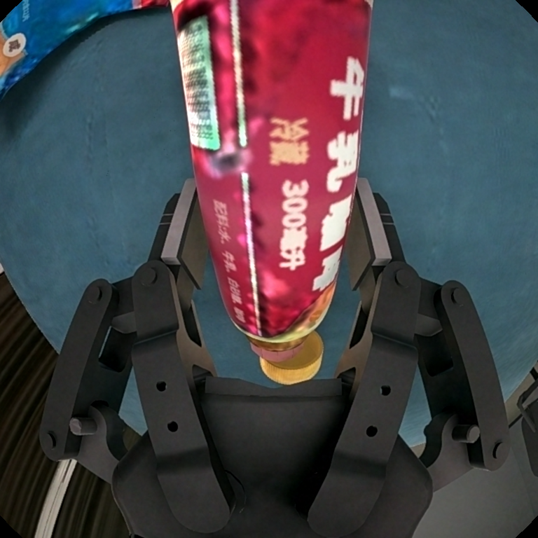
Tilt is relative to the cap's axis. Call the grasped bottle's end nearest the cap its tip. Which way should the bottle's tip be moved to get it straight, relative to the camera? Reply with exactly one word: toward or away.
toward

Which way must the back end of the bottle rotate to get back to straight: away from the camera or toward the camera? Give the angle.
Away from the camera, 11°

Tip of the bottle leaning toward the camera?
No

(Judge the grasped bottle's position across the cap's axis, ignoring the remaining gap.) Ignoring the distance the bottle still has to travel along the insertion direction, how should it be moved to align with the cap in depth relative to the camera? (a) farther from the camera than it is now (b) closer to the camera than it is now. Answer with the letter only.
b

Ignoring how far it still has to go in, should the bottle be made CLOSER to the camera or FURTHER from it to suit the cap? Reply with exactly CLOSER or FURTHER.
CLOSER

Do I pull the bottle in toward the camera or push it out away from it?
Pull it in toward the camera, 2 mm.

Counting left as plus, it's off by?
8 mm

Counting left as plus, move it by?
-8 mm

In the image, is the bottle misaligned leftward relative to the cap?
Yes
